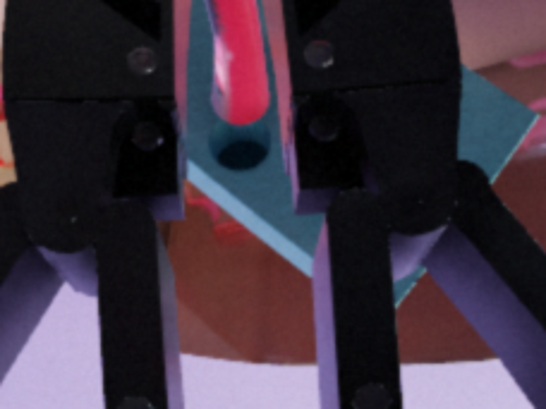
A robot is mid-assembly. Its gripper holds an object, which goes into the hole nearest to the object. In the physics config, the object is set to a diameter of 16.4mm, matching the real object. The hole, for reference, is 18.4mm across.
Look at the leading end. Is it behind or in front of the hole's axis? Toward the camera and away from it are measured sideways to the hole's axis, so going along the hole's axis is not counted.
behind
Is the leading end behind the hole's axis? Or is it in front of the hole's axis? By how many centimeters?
behind, 0.94 cm
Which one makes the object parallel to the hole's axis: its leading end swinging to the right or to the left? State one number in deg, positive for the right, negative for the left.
0.4
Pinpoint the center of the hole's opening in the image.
(239, 141)
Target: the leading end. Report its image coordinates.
(240, 98)
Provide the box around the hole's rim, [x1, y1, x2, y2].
[208, 112, 271, 170]
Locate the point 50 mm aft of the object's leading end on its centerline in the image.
(231, 24)
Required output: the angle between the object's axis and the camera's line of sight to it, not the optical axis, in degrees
20.8°
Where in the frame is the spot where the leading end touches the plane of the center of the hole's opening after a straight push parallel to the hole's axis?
(242, 111)
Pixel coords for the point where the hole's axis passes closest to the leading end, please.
(238, 129)
